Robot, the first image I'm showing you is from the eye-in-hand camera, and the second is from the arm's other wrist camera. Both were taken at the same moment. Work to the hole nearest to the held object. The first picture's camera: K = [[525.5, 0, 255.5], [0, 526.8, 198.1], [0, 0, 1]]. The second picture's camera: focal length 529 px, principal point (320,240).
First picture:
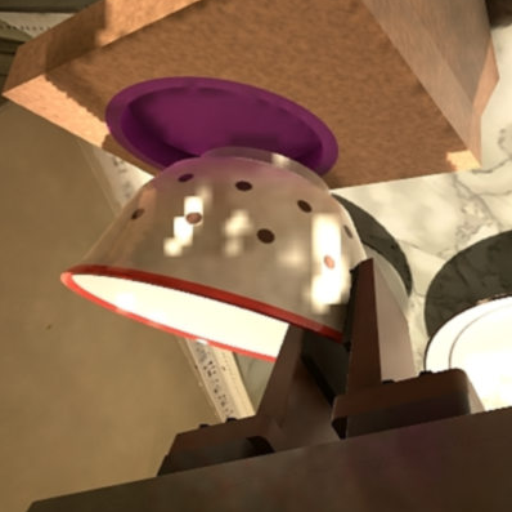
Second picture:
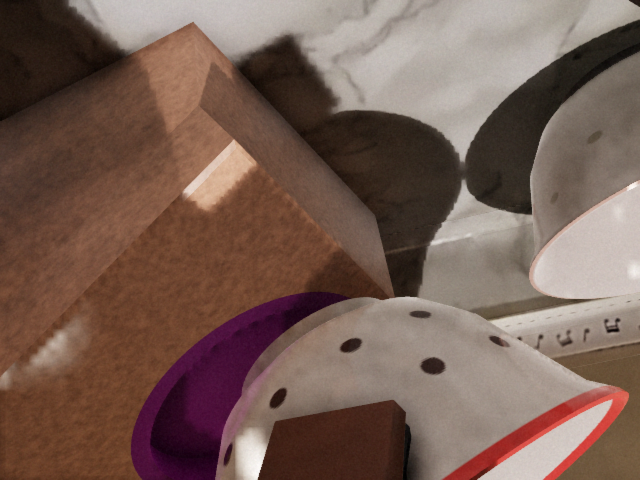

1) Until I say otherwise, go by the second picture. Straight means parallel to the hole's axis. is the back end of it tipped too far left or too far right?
left
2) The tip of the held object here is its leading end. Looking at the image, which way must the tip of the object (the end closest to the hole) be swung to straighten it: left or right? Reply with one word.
left
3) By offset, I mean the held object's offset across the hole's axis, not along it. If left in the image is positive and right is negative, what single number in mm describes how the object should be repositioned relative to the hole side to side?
+21 mm
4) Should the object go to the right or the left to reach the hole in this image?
The left
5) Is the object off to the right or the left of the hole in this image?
The right
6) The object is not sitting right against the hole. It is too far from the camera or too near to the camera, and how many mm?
Too near to the camera, by 10 mm.
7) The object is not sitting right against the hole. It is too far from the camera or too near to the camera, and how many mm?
Too near to the camera, by 10 mm.
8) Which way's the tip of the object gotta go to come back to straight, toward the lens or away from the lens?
Away
